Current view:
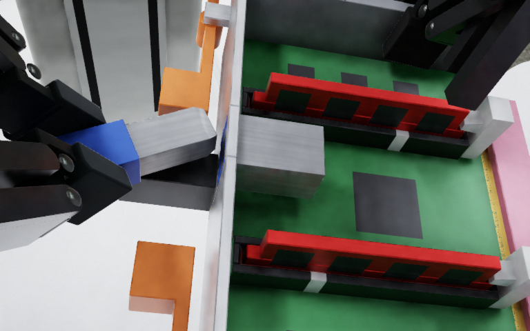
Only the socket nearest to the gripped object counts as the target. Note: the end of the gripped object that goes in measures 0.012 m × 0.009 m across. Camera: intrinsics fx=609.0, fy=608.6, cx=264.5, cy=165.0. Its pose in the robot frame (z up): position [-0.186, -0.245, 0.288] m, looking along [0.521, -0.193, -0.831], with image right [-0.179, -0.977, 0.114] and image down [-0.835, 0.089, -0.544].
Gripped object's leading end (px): [209, 128]
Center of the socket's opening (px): [222, 150]
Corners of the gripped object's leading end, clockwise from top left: [203, 105], [218, 135], [216, 151], [201, 122]
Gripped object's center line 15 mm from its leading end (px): [160, 143]
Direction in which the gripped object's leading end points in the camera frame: [0.89, -0.28, 0.35]
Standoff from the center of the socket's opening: 4.2 mm
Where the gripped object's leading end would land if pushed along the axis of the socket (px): [224, 131]

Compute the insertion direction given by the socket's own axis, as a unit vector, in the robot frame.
[-0.21, -0.97, -0.09]

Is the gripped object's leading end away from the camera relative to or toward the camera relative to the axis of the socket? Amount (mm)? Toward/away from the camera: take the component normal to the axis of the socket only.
Can't tell exactly from this view: somewhere between 9.0 mm toward and 5.0 mm away. I'd look again from closer, or from another side.

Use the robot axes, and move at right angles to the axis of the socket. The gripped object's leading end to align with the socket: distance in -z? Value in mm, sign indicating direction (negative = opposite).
0.6

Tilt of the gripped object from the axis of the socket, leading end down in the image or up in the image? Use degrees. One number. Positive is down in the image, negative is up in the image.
-23

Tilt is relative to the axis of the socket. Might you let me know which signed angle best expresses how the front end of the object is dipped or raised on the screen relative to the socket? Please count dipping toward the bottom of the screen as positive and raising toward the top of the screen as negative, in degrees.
-23°

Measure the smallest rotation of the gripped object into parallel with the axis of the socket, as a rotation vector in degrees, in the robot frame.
[3, 2, -27]

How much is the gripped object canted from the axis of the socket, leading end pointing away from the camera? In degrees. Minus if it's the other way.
14

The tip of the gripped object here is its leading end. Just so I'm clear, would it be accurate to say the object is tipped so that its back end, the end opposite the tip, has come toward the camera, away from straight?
Yes
